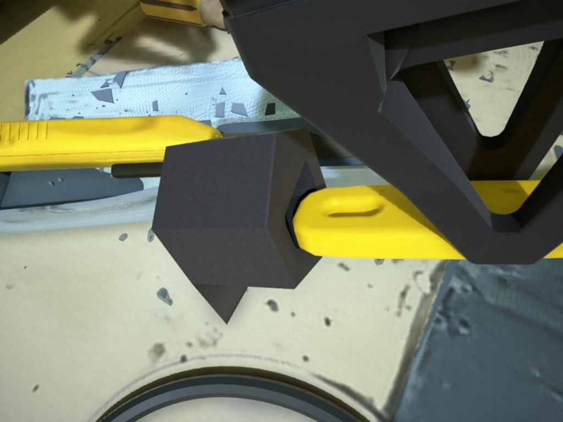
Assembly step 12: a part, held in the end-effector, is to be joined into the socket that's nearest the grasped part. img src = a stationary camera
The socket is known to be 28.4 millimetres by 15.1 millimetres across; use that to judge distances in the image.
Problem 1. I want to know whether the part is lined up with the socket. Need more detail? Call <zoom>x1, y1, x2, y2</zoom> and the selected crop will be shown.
<zoom>230, 120, 430, 320</zoom>
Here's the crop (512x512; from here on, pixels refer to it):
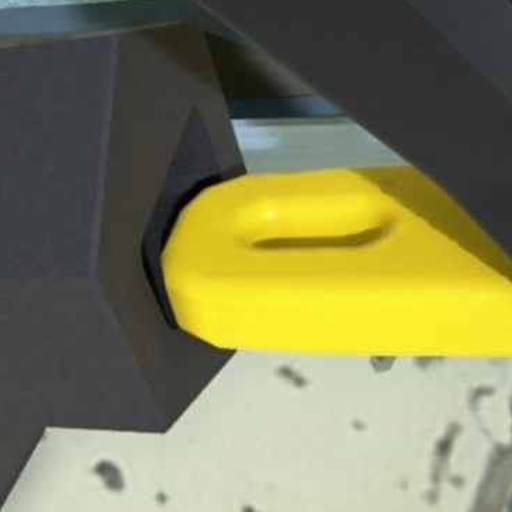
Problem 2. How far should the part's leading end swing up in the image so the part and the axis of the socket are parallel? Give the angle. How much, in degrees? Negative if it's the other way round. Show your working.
Leading end at [176, 258]
20 mm back along its center line: [341, 256]
If it were straight, that would be at [341, 254]
The difference has a component of 1.3 px down in the image
At about 8.91 px/mm, that's 1.3 / 8.91 = 0.1 mm
Its back end leans asin(0.1 / 20) = 0° that way
=> 0
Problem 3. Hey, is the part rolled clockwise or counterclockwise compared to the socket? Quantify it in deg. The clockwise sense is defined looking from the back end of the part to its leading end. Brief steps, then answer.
Across its leading end, its midline runs from [166, 226] to [186, 288]
Matched to the socket, that would run from [165, 229] to [186, 285]
So it's rolled about 5° clockwise
=> Clockwise, 5°
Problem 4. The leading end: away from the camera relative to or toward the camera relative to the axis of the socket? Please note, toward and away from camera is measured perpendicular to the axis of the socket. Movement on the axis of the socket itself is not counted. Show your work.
Leading end at [176, 258], socket at [185, 215]
Gap along the axis ≈ 0.4 mm
Pushed straight in, it lands at [173, 258]
Its miss has a component of 14.0 px toward the camera
Scale that way ≈ 3.02 px/mm
Offset = 14.0 / 3.02 = 4.6 mm
=> Toward
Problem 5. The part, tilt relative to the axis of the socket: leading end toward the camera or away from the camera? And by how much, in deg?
0°
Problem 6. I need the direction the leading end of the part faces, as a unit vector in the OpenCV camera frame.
[-0.91, 0.02, 0.41]
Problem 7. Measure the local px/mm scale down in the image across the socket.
8.0
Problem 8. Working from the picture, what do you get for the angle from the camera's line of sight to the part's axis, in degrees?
68°
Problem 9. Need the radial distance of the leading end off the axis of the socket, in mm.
7.0 mm
